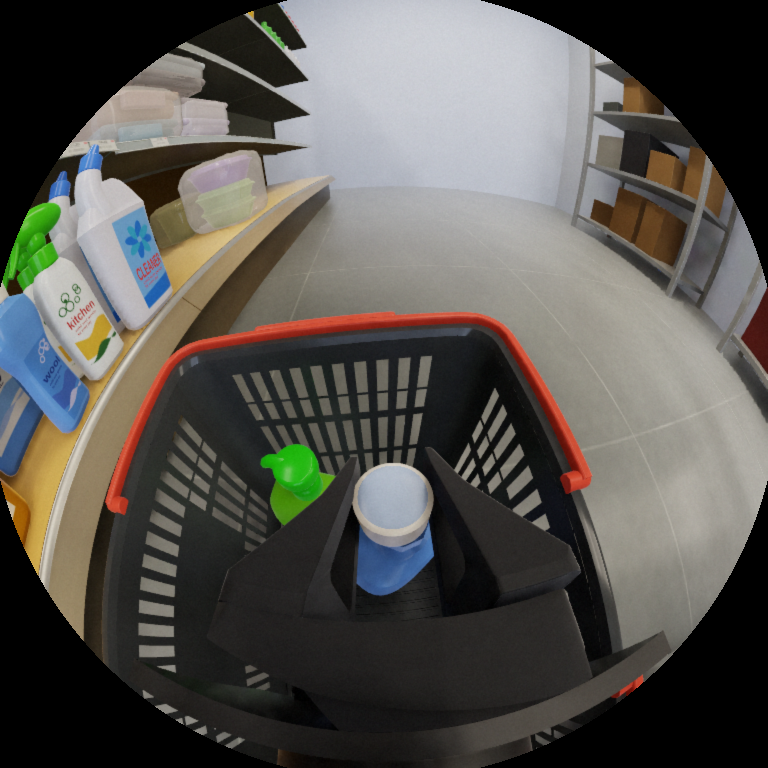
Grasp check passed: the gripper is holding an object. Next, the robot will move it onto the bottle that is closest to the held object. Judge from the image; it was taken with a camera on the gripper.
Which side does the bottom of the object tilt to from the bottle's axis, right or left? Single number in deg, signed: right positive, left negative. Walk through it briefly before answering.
Bottom at (393, 514)
20 mm back along its center line: (392, 497)
If it were straight, that would be at (394, 500)
The difference has a component of 1.4 px left
At about 2.77 px/mm, that's 1.4 / 2.77 = 0.5 mm
Its upper end leans asin(0.5 / 20) = 1° that way, so its bottom points right
Answer: +1
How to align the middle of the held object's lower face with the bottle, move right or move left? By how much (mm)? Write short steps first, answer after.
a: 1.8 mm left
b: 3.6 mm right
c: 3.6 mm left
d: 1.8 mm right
Bottom at (393, 514), bottle at (402, 520)
Gap along the axis ≈ 2.9 mm
Pushed straight on, it lands at (393, 516)
Its miss has a component of 8.4 px left
Scale that way ≈ 2.31 px/mm
Offset = 8.4 / 2.31 = 3.6 mm
Answer: b
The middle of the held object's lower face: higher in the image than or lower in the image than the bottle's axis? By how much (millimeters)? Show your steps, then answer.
Bottom at (393, 514), bottle at (402, 520)
Gap along the axis ≈ 2.9 mm
Pushed straight on, it lands at (393, 516)
Its miss has a component of 4.4 px up in the image
Scale that way ≈ 2.15 px/mm
Offset = 4.4 / 2.15 = 2.0 mm
Answer: higher, 2.0 mm
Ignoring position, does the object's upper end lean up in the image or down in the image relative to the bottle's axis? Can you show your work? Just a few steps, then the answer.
Bottom at (393, 514)
20 mm back along its center line: (392, 497)
If it were straight, that would be at (394, 500)
The difference has a component of 2.7 px up in the image
At about 2.55 px/mm, that's 2.7 / 2.55 = 1.1 mm
Its upper end leans asin(1.1 / 20) = 3° that way, so its bottom points down in the image
Answer: up
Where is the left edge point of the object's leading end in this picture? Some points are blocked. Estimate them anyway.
(359, 514)
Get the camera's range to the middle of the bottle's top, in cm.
12.3 cm
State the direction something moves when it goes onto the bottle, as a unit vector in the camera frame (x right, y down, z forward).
[0.02, 0.68, 0.74]
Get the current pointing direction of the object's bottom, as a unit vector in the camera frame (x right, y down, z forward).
[0.05, 0.71, 0.70]
